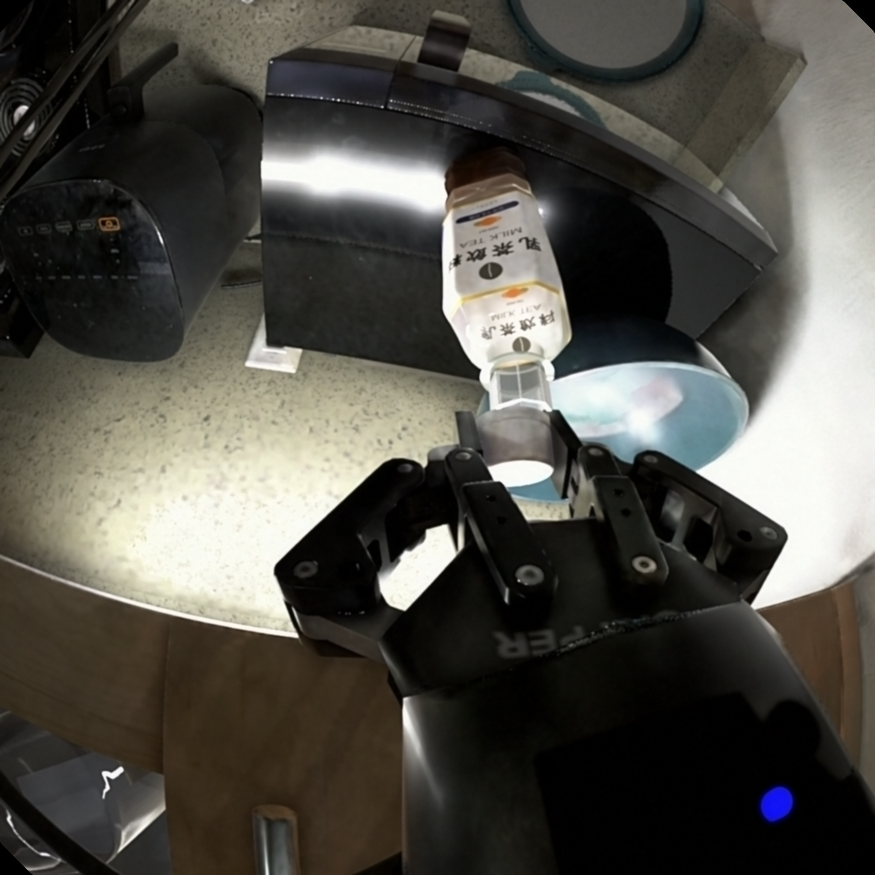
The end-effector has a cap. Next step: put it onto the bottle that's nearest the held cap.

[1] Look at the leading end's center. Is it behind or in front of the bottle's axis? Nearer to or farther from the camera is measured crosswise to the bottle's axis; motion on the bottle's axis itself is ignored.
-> In front
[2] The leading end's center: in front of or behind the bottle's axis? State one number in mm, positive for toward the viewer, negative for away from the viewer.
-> 5.4
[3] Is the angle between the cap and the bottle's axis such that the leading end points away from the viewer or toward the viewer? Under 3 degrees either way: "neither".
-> Toward
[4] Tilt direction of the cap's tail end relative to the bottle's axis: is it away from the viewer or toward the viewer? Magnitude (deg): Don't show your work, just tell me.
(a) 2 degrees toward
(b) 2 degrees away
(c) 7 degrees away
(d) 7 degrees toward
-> c
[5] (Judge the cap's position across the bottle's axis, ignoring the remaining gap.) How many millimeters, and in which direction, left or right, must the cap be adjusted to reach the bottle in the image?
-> 5.0 mm, right
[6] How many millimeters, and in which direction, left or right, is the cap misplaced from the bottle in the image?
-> 5.0 mm, left
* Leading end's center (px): (510, 423)
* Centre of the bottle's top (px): (522, 416)
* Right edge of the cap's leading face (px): (549, 419)
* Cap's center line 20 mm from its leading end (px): (514, 470)
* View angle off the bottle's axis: 59 degrees
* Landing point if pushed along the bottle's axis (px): (509, 410)
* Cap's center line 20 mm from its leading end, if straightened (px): (514, 468)
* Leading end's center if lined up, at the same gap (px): (523, 428)
